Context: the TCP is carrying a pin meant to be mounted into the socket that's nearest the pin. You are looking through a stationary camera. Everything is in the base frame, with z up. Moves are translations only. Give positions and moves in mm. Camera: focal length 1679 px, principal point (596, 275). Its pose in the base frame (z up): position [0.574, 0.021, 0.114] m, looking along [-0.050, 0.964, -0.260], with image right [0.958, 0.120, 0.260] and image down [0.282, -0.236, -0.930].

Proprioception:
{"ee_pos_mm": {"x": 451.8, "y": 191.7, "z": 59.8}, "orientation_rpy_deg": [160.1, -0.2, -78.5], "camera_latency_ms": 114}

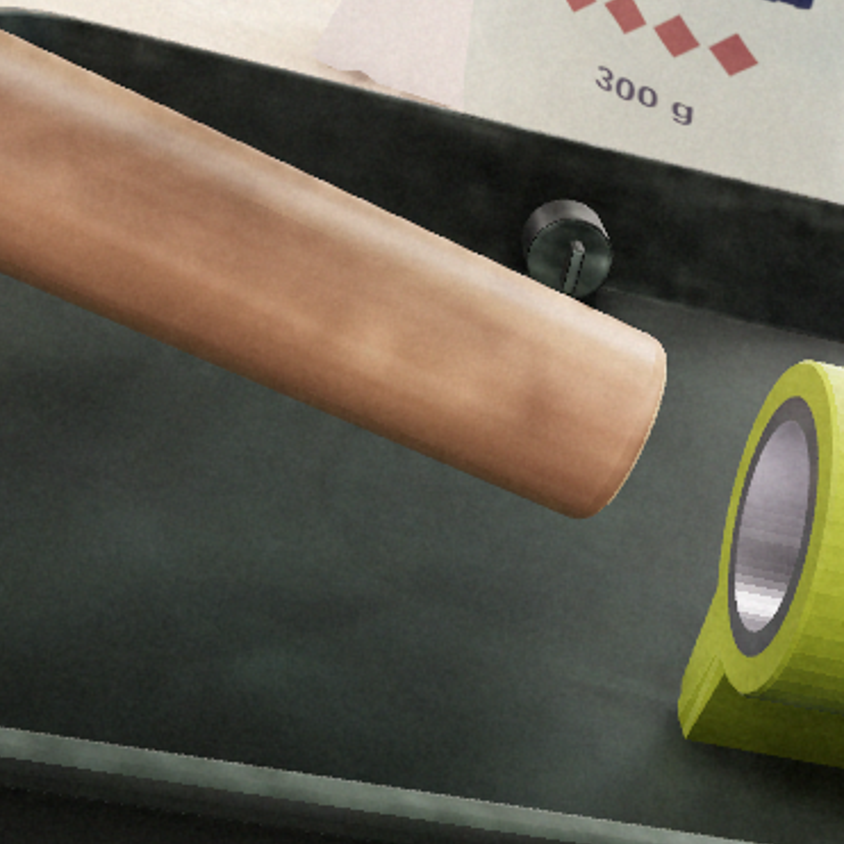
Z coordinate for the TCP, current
59.8
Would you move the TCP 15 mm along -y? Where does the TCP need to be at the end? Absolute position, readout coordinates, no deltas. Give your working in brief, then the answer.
Now at {"x": 451.8, "y": 191.7, "z": 59.8}
Move by {"x": 0.0, "y": -15.0, "z": 0.0}
x: 451.8 + 0.0 = 451.8
y: 191.7 - 15.0 = 176.7
z: 59.8 + 0.0 = 59.8
Answer: {"x": 451.8, "y": 176.7, "z": 59.8}
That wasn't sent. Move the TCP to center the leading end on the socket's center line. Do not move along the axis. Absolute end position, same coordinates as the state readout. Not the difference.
{"x": 453.3, "y": 185.2, "z": 54.8}
